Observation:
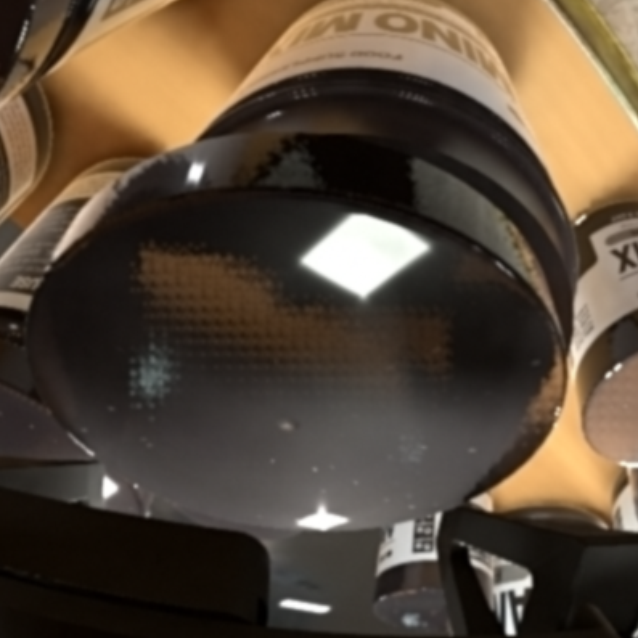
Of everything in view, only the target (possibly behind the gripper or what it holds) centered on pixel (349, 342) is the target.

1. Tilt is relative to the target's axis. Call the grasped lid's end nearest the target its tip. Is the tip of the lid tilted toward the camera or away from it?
toward
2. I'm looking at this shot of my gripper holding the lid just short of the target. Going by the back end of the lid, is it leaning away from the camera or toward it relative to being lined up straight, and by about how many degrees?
Away from the camera, 5°
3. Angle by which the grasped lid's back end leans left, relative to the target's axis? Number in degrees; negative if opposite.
-6
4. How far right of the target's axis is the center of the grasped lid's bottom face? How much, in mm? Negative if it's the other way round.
-12.4
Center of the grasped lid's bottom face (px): (295, 358)
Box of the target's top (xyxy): [138, 134, 574, 471]
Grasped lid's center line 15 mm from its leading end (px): (290, 408)
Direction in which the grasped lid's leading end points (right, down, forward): [0.07, -0.69, 0.72]
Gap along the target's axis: 10.2 mm
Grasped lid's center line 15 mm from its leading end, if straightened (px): (284, 404)
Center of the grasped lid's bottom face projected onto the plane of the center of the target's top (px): (303, 330)
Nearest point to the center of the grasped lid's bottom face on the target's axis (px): (345, 370)
